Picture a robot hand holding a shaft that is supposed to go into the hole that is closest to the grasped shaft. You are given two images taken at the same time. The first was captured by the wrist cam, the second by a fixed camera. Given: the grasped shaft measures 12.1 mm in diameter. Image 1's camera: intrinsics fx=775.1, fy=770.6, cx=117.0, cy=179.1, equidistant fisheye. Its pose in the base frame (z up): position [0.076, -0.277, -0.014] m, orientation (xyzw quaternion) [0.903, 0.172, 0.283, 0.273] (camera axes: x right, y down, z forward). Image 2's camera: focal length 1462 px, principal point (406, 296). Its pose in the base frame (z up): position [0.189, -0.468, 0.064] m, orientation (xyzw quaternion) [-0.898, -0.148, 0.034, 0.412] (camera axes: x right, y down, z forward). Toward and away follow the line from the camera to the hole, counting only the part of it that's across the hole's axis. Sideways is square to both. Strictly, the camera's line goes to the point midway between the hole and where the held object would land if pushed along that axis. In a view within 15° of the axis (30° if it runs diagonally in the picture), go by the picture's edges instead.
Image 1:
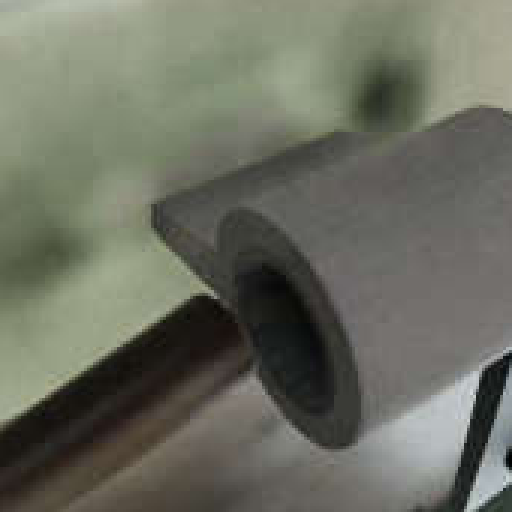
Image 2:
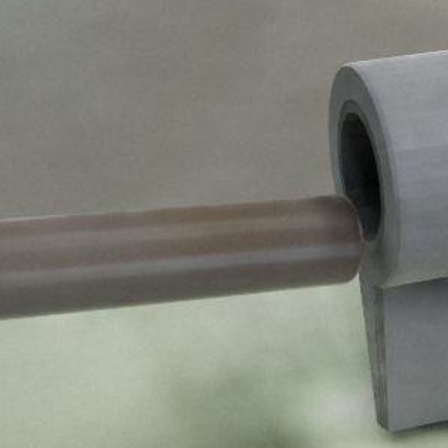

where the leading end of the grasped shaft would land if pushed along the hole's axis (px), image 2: (369, 235)
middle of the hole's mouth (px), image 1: (281, 332)
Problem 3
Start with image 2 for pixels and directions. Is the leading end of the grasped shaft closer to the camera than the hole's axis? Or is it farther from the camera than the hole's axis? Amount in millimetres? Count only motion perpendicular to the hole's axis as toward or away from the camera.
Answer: 0 mm
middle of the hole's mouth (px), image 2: (360, 177)
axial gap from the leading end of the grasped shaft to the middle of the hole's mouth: 3 mm
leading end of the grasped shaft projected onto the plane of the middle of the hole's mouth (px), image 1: (251, 320)
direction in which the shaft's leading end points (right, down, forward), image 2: [0.88, -0.10, 0.46]
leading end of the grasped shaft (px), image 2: (346, 238)
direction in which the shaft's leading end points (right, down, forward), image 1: [0.80, -0.51, 0.30]
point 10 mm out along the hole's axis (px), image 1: (203, 368)
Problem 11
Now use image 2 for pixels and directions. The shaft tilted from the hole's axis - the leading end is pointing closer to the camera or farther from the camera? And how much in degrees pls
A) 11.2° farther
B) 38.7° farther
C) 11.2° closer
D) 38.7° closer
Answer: A
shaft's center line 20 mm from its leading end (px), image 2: (206, 251)
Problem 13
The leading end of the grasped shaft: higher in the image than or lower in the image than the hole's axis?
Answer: lower
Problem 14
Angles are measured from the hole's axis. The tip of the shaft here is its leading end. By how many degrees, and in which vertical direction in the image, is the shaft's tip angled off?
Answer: 4.1° down
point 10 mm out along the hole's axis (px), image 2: (288, 188)
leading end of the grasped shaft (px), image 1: (228, 330)
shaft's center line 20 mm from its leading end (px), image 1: (92, 428)
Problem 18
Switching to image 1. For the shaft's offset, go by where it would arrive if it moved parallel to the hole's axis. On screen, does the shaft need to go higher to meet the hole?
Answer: No
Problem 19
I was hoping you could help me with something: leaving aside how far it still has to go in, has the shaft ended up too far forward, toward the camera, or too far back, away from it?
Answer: back
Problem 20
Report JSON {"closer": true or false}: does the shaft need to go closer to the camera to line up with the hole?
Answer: {"closer": true}
